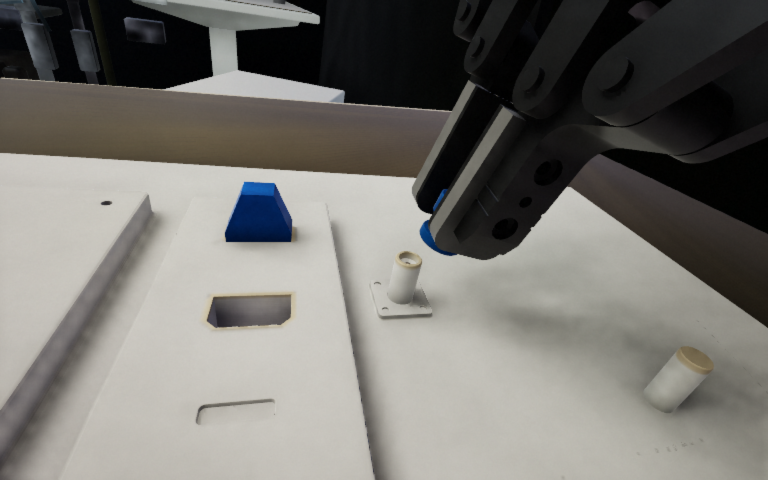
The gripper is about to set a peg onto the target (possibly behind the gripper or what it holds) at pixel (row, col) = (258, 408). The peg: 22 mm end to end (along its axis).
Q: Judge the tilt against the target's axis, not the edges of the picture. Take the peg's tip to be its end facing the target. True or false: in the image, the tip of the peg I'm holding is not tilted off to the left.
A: False

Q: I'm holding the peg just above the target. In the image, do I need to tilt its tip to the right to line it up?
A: Yes

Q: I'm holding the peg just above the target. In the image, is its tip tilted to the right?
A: No

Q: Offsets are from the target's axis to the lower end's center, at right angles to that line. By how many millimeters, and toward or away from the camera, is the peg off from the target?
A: 6.0 mm away from the camera.

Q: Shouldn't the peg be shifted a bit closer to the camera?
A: Yes

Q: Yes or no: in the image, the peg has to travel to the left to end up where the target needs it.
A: Yes
